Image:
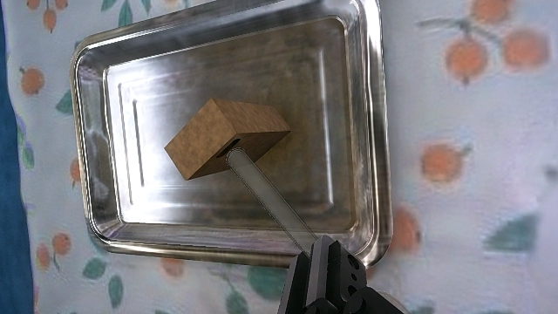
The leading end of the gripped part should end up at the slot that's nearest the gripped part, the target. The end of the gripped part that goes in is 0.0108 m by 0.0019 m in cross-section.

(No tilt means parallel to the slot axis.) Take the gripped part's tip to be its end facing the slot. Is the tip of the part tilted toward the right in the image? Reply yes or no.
no

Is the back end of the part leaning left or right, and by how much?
Right, 4.9°

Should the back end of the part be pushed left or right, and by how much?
Left, 4.9°
